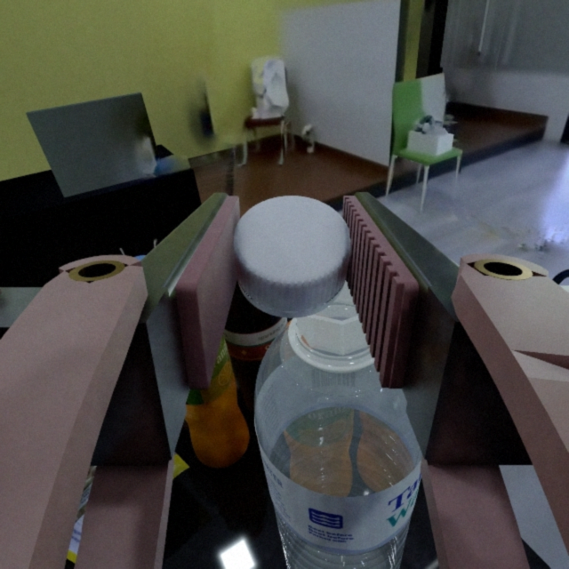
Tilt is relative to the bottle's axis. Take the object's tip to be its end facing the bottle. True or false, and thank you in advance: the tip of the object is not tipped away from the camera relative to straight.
False
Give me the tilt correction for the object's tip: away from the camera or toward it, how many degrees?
Toward the camera, 19°
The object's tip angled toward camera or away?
away
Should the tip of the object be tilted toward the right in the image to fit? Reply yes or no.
yes
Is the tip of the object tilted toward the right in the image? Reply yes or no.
no
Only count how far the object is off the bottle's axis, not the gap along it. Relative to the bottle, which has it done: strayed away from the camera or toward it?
away
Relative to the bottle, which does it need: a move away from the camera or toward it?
toward
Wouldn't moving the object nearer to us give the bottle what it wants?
Yes
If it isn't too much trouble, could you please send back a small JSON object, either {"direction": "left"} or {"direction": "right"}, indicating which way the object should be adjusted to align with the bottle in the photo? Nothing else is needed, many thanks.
{"direction": "right"}
